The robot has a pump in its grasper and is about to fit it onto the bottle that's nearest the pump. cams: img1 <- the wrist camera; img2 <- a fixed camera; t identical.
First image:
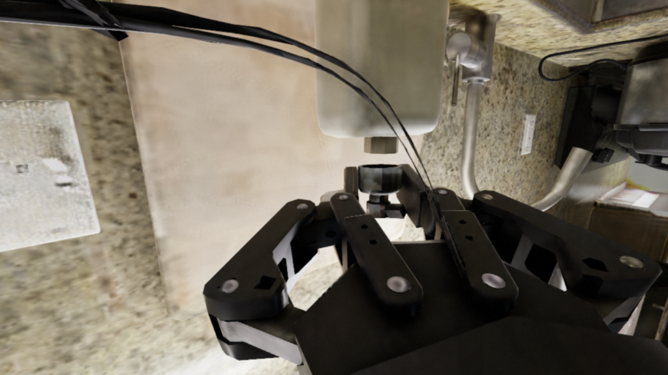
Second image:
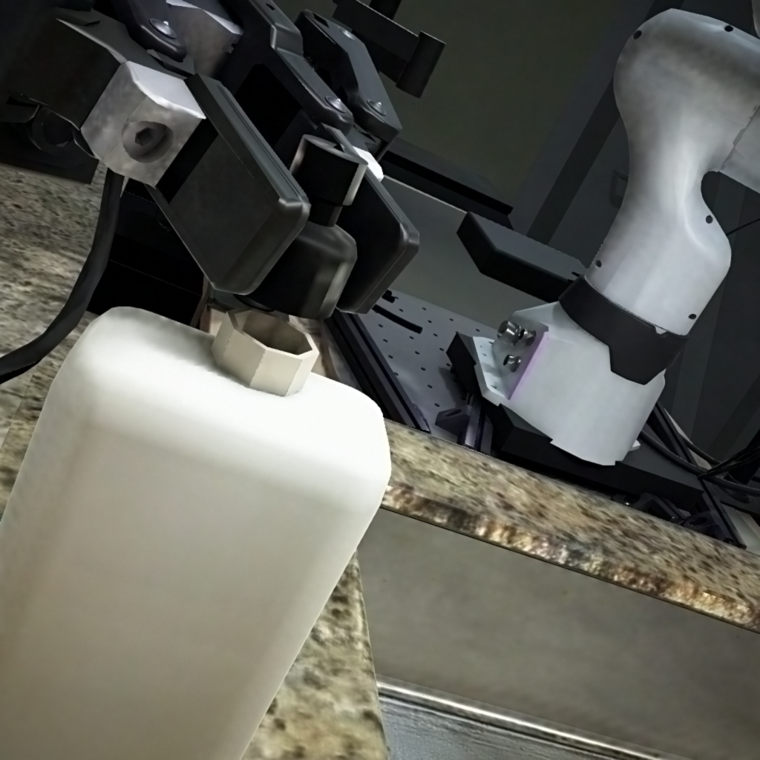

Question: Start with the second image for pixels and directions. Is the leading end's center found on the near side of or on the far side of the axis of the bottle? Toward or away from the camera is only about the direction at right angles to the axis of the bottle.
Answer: Far side

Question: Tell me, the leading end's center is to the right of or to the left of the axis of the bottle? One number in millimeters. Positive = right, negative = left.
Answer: -2.6

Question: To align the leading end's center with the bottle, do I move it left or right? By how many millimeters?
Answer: Right, 2.6 mm

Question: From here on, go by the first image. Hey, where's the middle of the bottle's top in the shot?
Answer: (380, 152)

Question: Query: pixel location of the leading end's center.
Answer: (379, 165)

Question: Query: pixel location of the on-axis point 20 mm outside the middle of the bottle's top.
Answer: (379, 185)

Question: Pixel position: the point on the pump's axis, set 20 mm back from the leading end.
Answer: (378, 198)

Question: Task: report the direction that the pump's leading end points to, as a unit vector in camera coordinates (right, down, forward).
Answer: [0.00, -0.98, -0.20]

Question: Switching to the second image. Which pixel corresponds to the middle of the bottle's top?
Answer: (273, 332)

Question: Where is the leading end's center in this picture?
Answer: (276, 293)

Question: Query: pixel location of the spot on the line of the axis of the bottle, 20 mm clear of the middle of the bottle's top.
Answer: (314, 242)

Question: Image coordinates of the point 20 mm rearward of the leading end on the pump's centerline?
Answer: (315, 200)

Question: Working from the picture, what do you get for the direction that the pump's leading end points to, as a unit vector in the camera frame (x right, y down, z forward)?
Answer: [-0.41, 0.85, 0.35]

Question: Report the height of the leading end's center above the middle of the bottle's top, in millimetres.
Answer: 7.1 mm

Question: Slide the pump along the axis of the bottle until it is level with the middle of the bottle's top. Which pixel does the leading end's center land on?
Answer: (262, 324)

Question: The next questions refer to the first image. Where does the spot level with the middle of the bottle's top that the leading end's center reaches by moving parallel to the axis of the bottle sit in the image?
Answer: (380, 152)

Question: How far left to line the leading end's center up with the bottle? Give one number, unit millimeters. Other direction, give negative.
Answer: -0.4

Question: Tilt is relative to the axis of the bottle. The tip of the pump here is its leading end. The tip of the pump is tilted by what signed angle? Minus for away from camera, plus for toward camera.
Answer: -2°

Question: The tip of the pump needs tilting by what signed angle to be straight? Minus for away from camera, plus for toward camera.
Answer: +2°
